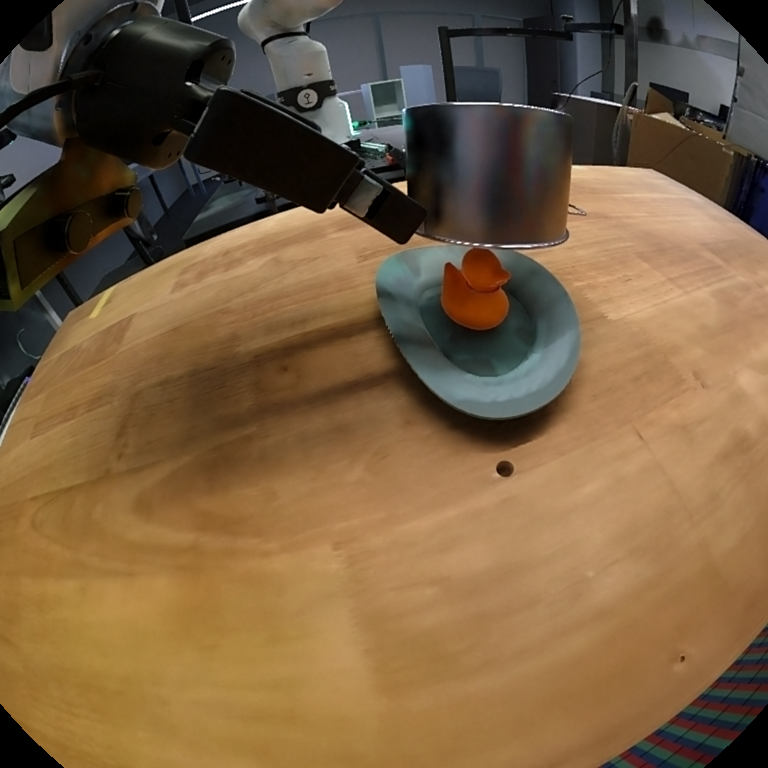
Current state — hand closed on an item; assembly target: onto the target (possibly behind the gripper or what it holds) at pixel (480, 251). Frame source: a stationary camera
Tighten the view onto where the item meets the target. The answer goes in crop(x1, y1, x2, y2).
crop(350, 140, 590, 380)
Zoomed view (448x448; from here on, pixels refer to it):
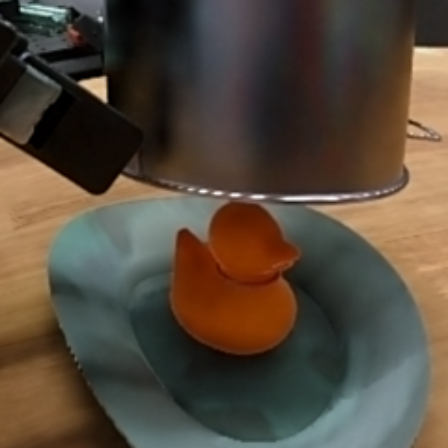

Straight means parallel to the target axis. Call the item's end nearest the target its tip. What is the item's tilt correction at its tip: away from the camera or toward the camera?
The tip needs 8° away from the camera.

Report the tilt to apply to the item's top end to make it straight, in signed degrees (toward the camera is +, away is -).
+8°

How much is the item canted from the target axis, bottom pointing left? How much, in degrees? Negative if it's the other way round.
1

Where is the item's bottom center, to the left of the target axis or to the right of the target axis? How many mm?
4.0 mm right

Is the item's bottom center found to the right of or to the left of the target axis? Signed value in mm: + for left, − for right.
-4.0

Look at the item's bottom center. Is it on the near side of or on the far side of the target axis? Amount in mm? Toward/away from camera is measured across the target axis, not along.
11.0 mm to the far side

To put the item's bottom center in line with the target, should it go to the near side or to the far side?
near side

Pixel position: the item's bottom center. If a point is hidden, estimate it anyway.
(256, 155)

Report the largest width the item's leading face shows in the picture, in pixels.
307

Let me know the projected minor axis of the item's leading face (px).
81

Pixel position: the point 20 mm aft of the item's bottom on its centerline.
(257, 94)

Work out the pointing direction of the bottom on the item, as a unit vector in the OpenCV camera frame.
[0.09, 0.74, 0.66]

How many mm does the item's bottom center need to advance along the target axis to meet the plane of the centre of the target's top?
13.2 mm

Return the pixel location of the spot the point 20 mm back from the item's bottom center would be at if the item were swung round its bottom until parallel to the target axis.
(256, 96)

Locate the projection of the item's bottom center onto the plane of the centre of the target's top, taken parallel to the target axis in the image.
(256, 192)

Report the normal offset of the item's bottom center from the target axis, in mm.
11.7
